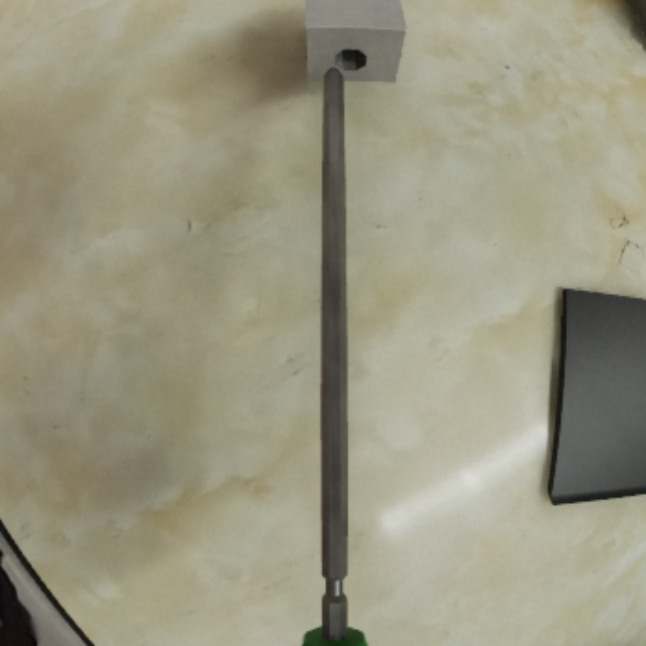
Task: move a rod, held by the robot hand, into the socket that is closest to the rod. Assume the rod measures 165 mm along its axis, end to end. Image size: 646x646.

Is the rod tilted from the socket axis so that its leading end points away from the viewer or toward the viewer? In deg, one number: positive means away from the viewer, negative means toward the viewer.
0.9

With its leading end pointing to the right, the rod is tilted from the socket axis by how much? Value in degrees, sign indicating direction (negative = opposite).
1.2

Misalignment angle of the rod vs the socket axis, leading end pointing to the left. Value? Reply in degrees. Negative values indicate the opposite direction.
-1.2

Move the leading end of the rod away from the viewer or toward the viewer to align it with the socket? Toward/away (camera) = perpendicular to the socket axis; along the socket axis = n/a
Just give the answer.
away

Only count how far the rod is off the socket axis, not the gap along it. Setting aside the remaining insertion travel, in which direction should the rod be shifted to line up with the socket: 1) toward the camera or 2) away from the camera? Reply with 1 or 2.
2

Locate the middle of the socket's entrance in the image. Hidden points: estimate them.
[350, 60]

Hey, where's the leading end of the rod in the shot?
[333, 69]

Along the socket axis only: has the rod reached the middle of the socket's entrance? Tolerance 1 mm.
no

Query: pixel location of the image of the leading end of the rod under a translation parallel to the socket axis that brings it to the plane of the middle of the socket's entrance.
[332, 56]

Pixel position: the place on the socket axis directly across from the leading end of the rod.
[351, 73]
